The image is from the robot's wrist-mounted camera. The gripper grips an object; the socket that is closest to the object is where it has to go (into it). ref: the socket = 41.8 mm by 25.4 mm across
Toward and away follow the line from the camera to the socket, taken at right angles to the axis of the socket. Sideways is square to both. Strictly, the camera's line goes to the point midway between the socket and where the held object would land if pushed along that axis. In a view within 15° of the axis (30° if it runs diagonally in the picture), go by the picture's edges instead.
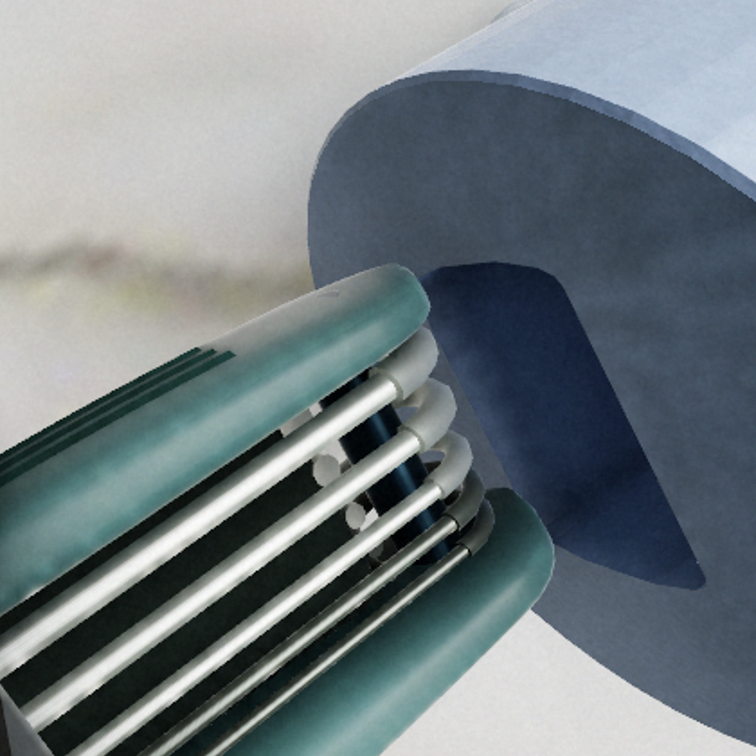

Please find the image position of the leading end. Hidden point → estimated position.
(462, 398)

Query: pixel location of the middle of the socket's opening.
(544, 421)

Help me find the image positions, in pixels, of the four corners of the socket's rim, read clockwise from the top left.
(402, 270), (548, 256), (719, 606), (542, 545)

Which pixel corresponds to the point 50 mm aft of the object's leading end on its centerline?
(75, 669)

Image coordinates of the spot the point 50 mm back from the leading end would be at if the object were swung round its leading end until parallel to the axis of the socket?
(73, 666)

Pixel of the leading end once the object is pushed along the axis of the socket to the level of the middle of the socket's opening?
(528, 353)

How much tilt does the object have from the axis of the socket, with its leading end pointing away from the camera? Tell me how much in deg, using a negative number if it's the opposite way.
0

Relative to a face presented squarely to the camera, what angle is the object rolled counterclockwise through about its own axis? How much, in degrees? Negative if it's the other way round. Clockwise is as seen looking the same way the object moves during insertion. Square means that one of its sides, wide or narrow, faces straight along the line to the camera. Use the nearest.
-25

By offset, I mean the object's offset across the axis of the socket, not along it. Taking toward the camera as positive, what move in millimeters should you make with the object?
-6.8 mm

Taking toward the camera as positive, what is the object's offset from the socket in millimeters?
6.8 mm
